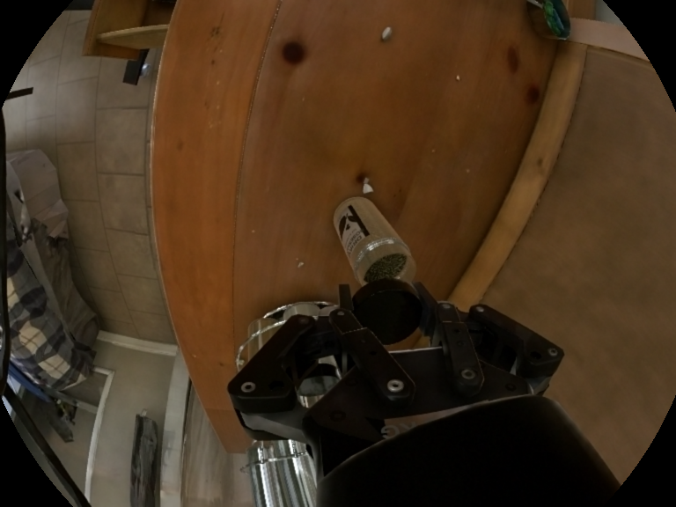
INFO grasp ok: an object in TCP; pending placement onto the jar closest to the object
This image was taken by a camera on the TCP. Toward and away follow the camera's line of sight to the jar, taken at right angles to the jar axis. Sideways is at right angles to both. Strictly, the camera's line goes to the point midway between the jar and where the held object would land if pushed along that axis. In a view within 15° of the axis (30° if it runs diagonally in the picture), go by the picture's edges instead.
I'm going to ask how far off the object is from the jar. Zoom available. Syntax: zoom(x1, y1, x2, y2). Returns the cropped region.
zoom(290, 210, 440, 360)
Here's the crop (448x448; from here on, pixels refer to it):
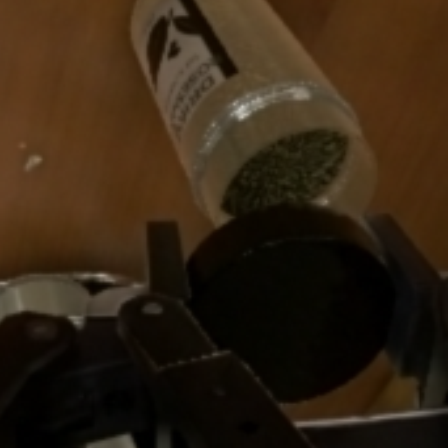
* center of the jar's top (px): (298, 198)
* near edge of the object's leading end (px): (239, 213)
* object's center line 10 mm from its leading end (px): (290, 322)
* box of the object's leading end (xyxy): [175, 201, 381, 368]
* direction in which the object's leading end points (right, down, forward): [-0.05, -0.44, 0.90]
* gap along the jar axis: 18 mm
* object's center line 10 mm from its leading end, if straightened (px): (296, 327)
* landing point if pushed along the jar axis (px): (254, 235)

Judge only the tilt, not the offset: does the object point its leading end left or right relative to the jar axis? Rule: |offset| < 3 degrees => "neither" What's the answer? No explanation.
right

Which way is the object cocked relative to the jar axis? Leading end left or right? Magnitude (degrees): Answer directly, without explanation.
4 degrees right

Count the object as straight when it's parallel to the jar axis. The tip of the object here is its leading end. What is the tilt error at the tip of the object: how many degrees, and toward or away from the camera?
12° away from the camera

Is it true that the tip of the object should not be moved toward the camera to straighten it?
No

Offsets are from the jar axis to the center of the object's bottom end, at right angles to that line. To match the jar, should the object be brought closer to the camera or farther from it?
Closer

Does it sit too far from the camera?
Yes.
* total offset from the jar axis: 13 mm
